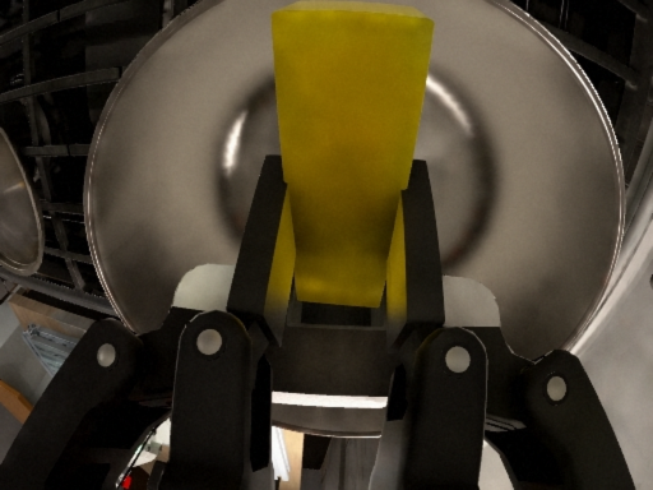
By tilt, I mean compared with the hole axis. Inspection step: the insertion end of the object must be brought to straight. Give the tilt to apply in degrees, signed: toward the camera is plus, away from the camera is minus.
-10°
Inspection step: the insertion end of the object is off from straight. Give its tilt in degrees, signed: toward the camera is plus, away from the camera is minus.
10°
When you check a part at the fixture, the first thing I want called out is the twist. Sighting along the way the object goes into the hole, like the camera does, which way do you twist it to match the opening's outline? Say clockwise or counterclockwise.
counterclockwise
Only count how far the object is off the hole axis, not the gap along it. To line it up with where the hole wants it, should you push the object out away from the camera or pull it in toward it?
Pull in
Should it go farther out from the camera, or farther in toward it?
Farther in toward the camera, 2.0 mm.
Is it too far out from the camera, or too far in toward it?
Too far out from the camera, 2.0 mm.
